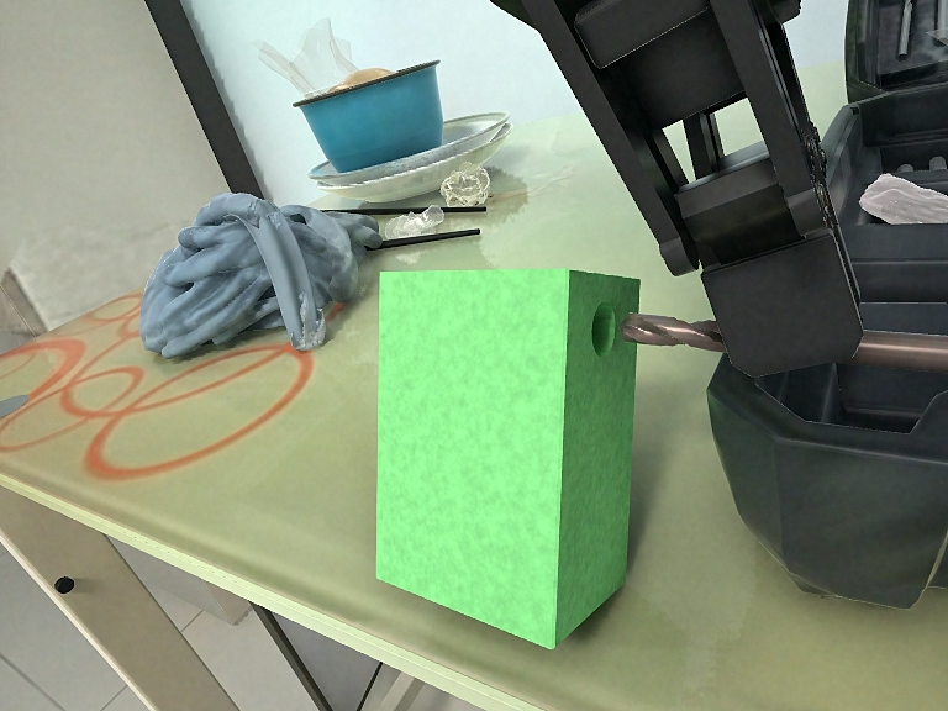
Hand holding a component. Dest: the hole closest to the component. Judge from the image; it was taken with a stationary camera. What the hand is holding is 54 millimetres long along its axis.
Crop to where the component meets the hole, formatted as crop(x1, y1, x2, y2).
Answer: crop(540, 220, 760, 440)
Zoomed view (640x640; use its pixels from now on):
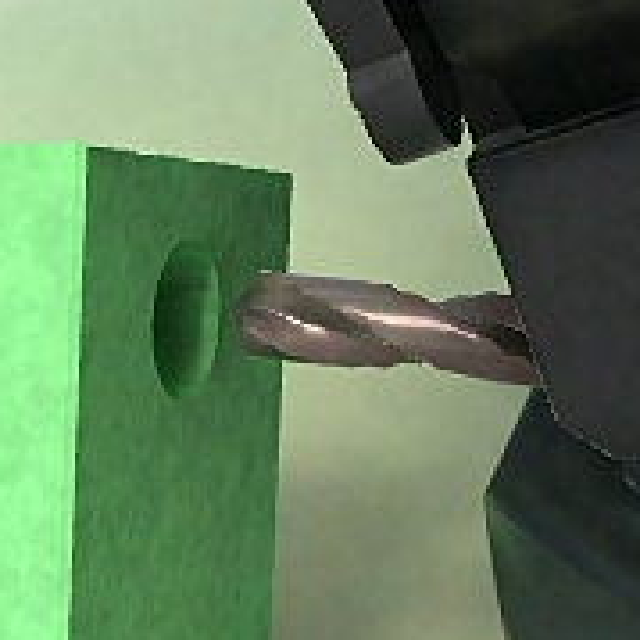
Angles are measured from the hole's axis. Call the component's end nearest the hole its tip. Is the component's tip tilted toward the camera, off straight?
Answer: Yes.
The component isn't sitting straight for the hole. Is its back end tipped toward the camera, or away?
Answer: Away
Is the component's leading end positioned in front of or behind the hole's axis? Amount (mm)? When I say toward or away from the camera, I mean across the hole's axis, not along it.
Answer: 0.6 mm behind
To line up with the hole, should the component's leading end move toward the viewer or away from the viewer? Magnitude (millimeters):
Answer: 0.6 mm toward
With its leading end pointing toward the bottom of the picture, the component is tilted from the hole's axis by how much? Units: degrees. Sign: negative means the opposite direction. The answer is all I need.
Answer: -2
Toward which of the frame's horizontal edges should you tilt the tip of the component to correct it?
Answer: Toward the bottom edge
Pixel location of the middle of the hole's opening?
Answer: [187, 319]
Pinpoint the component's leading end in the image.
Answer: [227, 313]
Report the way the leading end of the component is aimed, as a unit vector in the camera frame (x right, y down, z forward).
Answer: [-0.87, -0.11, 0.48]
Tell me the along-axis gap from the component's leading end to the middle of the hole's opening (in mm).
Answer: 2.5
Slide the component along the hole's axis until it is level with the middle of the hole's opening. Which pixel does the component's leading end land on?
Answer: [191, 312]
